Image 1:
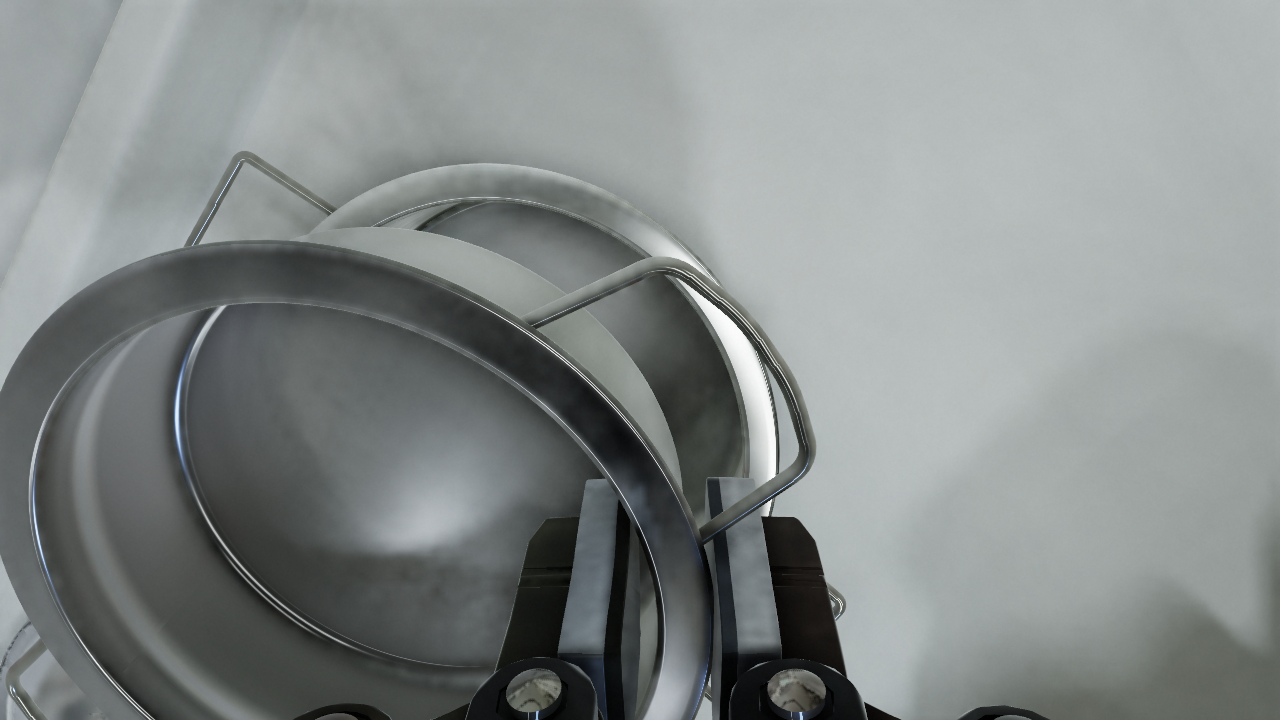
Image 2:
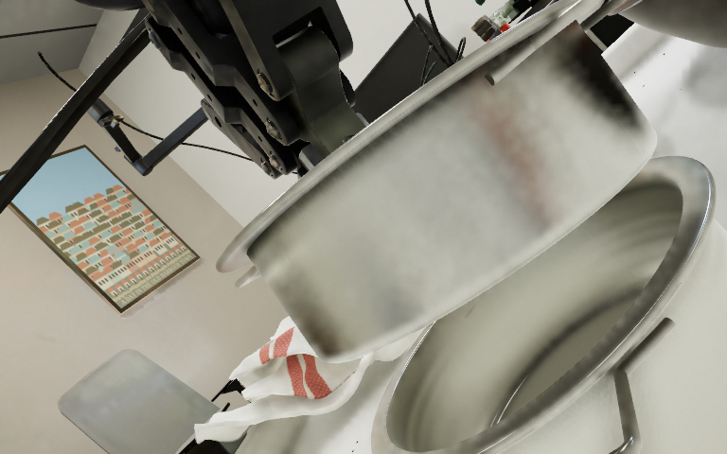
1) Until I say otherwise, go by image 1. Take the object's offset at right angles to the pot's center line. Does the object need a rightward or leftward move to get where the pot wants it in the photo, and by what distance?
Rightward, 8 mm

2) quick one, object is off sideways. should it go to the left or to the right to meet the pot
to the right

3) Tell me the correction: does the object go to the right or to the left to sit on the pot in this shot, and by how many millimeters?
To the right, 8 millimeters

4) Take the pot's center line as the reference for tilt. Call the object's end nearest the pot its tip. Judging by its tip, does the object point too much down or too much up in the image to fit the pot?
up

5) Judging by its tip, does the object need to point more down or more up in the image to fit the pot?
down
